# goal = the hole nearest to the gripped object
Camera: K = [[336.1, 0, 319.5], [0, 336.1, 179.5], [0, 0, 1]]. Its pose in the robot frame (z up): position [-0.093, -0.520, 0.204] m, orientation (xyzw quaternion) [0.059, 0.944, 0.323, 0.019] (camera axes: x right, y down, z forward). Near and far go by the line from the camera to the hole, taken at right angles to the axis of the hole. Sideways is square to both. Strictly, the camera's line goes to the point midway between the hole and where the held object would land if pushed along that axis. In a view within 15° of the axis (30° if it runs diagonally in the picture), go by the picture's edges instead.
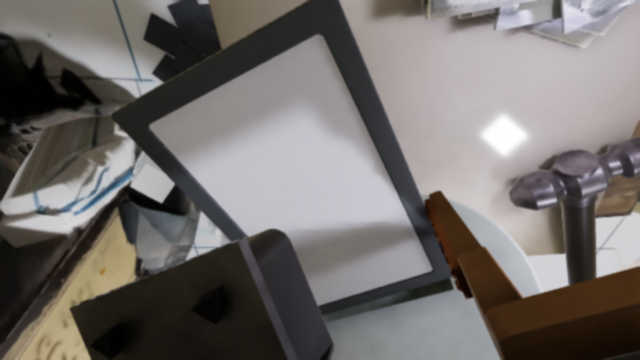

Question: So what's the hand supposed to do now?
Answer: Shift the gripped object 3.9 mm to the left and 2.4 mm away from the viewer. Then guide it straight in.

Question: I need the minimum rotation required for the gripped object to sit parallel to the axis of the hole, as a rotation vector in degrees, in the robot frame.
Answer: [0, 0, 0]

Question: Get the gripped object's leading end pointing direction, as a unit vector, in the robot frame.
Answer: [-0.33, 0.94, 0.00]

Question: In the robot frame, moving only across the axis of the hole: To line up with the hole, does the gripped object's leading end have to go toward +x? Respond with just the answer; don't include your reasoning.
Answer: Yes

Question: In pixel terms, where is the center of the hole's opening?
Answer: [368, 302]

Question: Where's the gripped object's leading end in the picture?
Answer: [375, 297]

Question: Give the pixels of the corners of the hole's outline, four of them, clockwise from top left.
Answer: [297, 313], [447, 272], [454, 289], [296, 330]

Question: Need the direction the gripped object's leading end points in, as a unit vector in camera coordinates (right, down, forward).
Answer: [0.45, 0.71, 0.54]

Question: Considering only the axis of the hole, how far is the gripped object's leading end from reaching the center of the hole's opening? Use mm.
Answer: 3.5 mm

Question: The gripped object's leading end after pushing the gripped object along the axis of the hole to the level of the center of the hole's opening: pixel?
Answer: [378, 301]
